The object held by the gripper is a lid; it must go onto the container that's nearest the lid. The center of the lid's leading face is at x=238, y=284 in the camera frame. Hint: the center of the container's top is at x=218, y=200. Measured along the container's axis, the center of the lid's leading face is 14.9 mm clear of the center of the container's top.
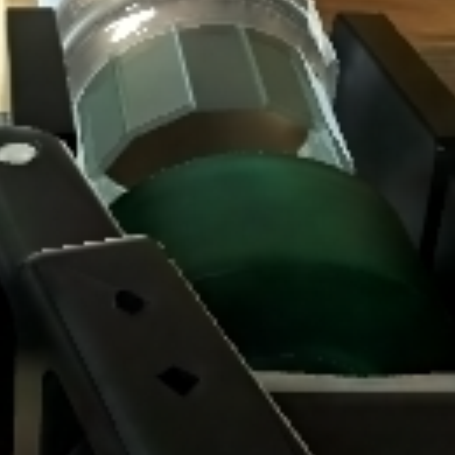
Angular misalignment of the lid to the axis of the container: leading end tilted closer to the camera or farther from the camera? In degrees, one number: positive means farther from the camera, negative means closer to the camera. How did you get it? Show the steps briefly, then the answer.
Leading end at x=238, y=284
10 mm back along its center line: x=256, y=356
If it were straight, that would be at x=258, y=361
The difference has a component of 4.8 px closer to the camera
At about 5.78 px/mm, that's 4.8 / 5.78 = 0.8 mm
Its rear end leans asin(0.8 / 10) = 5° that way, so its leading end points farther from the camera
=> 5
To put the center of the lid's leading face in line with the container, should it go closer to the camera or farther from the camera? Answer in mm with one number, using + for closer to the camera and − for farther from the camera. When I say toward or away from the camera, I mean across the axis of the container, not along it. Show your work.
Leading end at x=238, y=284, container at x=218, y=200
Gap along the axis ≈ 14.9 mm
Pushed straight on, it lands at x=214, y=185
Its miss has a component of 14.8 px closer to the camera
Scale that way ≈ 5.5 px/mm
Offset = 14.8 / 5.5 = 2.7 mm
=> -2.7
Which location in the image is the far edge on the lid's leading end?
x=267, y=398
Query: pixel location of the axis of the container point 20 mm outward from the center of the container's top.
x=252, y=337
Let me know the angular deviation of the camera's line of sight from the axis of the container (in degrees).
49°
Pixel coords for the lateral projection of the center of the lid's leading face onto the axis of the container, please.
x=243, y=298
